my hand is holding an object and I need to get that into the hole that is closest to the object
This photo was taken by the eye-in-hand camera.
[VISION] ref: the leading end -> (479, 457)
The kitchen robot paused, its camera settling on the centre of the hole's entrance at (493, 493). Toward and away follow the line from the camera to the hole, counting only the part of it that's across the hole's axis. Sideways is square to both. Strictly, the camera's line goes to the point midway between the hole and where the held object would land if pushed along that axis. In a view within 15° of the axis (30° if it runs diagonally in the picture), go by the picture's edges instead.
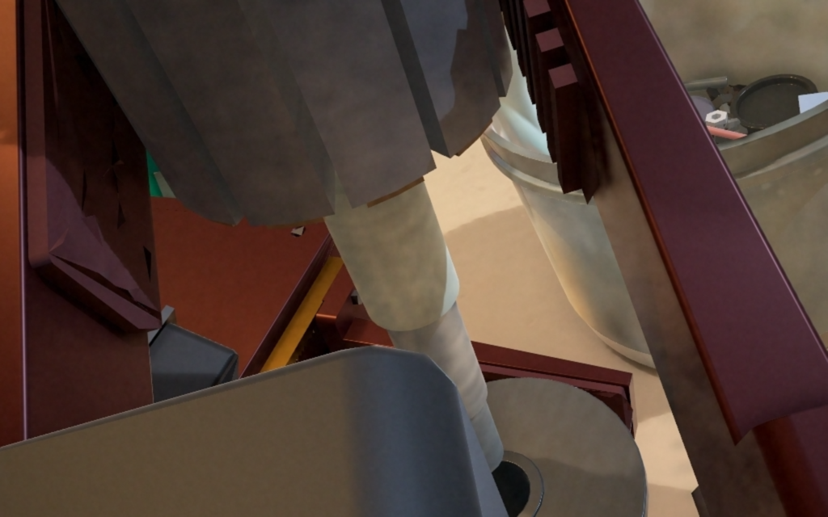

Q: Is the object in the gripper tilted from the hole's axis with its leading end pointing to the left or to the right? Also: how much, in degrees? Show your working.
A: Leading end at (479, 457)
50 mm back along its center line: (403, 271)
If it were straight, that would be at (372, 273)
The difference has a component of 27.2 px to the right
At about 6.55 px/mm, that's 27.2 / 6.55 = 4.2 mm
Its back end leans asin(4.2 / 50) = 5° that way, so its leading end points to the left
Final answer: 5 deg left
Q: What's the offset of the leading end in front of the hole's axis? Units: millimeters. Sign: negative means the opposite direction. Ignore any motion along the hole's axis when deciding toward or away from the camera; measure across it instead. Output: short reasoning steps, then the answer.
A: Leading end at (479, 457), hole at (493, 493)
Gap along the axis ≈ 2.5 mm
Pushed straight in, it lands at (483, 464)
Its miss has a component of 29.8 px away from the viewer
Scale that way ≈ 4.33 px/mm
Offset = 29.8 / 4.33 = 6.9 mm
Final answer: -6.9
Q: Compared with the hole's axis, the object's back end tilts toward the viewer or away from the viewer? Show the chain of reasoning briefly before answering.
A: If it were straight, the object would be seen about 39° from end-on
It's seen about 36° from end-on
Its back end leans 39 - 36 = 3° toward the viewer, so its leading end points away from the viewer
Final answer: toward
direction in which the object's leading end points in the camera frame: [0.28, 0.72, 0.64]
